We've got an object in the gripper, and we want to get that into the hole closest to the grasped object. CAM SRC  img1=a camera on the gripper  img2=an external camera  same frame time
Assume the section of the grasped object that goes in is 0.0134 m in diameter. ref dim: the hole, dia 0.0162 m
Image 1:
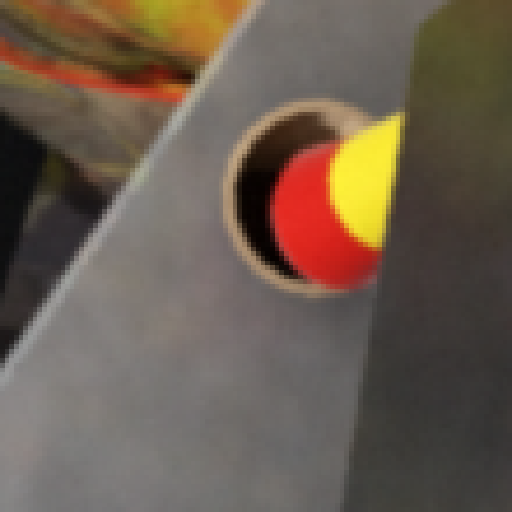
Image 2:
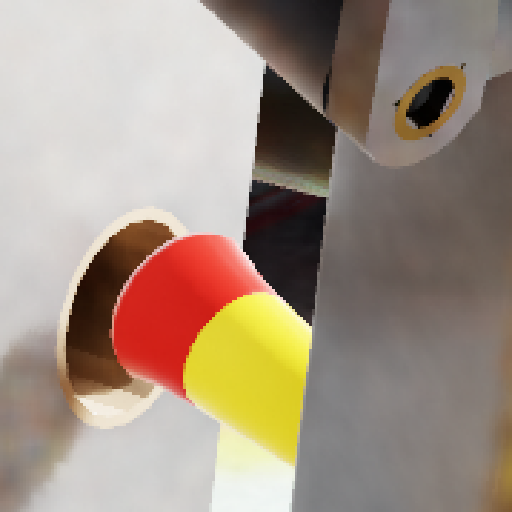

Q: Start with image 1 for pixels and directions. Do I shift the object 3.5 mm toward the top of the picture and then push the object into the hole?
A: Not yet. Tilt the object's rear end 16 degrees left and 8 degrees toward the bottom of the picture, pivoting on its leading end. Then make that move, and guide it straight in.
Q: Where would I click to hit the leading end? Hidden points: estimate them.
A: (327, 222)
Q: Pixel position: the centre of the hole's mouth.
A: (319, 195)
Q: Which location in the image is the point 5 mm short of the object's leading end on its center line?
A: (357, 204)
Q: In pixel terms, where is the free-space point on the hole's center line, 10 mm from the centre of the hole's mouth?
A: (349, 171)
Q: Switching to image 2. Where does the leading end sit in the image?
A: (166, 295)
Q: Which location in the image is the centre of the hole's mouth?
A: (128, 318)
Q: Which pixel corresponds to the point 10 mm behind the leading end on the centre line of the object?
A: (245, 358)
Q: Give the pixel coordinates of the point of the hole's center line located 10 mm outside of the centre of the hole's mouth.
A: (227, 348)
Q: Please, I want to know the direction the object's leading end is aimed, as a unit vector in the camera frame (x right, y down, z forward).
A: [-0.56, -0.50, 0.66]
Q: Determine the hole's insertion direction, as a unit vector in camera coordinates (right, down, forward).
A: [-0.73, -0.25, 0.63]
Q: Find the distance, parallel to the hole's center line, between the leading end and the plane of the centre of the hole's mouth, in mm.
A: 4.5 mm
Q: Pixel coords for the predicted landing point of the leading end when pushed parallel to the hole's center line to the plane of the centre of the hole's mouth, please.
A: (122, 282)
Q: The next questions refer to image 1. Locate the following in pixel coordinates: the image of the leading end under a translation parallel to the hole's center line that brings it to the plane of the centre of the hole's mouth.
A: (314, 232)
